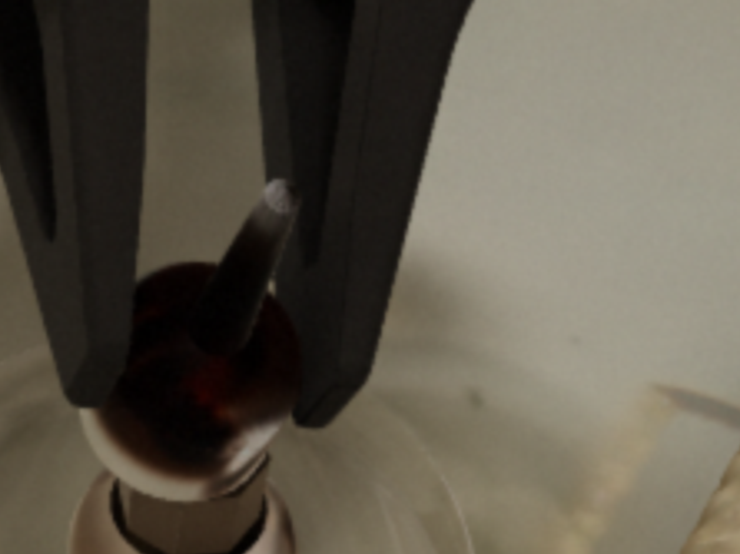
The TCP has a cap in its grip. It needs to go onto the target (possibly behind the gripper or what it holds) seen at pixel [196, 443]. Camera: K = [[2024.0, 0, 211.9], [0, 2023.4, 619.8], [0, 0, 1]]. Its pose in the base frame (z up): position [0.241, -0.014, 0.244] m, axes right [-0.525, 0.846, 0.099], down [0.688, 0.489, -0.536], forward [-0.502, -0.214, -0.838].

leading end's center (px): [173, 416]
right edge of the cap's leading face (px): [268, 437]
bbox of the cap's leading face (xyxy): [77, 330, 268, 504]
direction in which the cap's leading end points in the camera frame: [-0.24, 0.35, 0.91]
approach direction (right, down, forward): [-0.10, 0.54, 0.84]
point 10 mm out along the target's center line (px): [206, 383]
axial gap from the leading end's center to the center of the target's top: 4.4 mm
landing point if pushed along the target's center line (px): [170, 441]
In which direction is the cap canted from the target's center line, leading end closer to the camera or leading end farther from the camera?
farther
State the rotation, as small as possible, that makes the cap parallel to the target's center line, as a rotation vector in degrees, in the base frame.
[13, -5, 0]
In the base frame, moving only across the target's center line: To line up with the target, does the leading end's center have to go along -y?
no
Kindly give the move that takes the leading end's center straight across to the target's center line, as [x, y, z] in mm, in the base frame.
[-1.5, 2.4, 0.0]
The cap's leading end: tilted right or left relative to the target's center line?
left
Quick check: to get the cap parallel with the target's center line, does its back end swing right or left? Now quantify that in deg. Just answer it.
9° left
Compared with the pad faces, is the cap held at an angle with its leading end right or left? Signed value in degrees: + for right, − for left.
0
